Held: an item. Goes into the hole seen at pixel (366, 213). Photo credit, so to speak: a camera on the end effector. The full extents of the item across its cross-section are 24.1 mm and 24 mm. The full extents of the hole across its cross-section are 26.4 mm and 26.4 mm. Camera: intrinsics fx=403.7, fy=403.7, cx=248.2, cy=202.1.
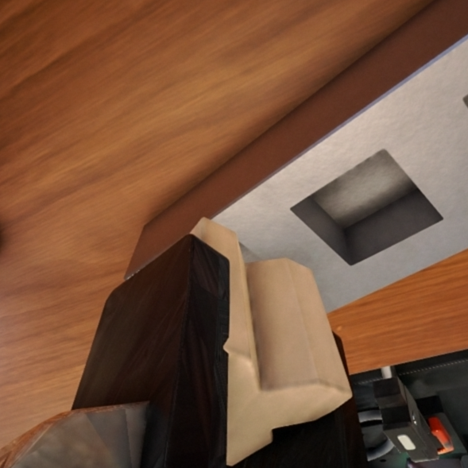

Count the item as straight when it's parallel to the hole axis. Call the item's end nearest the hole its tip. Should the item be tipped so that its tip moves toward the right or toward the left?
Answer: Its tip should move toward the right.
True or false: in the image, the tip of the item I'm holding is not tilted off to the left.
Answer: False
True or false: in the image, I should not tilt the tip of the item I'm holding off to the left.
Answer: True
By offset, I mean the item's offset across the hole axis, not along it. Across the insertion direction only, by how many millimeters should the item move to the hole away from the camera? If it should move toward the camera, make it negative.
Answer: +7.5 mm
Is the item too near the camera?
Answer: Yes
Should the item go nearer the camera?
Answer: No
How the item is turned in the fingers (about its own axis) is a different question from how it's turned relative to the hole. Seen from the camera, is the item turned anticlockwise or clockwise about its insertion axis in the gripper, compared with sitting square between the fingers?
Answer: Anticlockwise
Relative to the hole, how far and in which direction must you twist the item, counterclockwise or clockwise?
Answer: Twist it 11° clockwise.
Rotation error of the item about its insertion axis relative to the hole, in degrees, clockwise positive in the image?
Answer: -11
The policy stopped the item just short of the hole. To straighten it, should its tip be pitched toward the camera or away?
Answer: Its tip should be pitched toward the camera.
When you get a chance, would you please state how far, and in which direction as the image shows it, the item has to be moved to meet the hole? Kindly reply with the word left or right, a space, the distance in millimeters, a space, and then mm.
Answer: right 30.8 mm
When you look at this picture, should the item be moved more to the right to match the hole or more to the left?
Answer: right
